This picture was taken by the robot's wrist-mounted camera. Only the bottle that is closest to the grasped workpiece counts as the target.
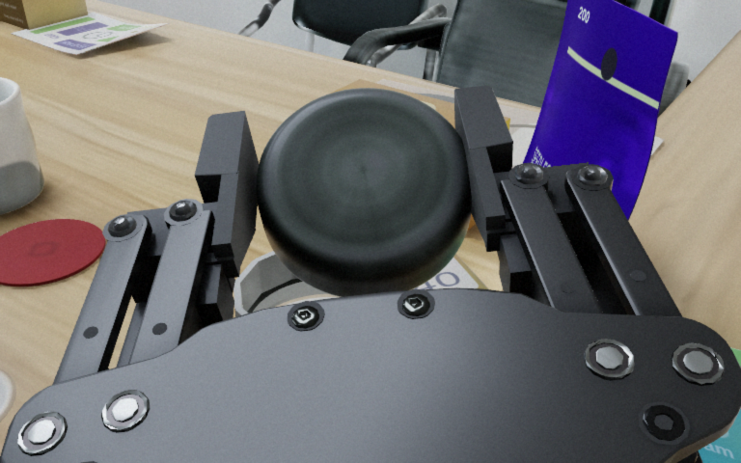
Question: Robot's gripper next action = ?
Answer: Tilt the grasped workpiece's back end 3 deg right and 32 deg farther from the camera, pivoting on its leading end. Shift the grasped workpiece 10 mm left and 2 mm closer to the camera. Then slide it straight on.
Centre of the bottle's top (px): [317, 286]
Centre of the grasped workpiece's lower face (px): [366, 203]
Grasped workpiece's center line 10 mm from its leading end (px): [364, 177]
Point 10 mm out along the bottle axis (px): [315, 246]
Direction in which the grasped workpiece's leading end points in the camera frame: [0.03, 0.44, 0.90]
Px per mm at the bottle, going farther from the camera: 2.8
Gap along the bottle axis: 19 mm
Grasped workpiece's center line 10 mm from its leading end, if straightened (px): [366, 157]
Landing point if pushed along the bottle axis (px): [366, 280]
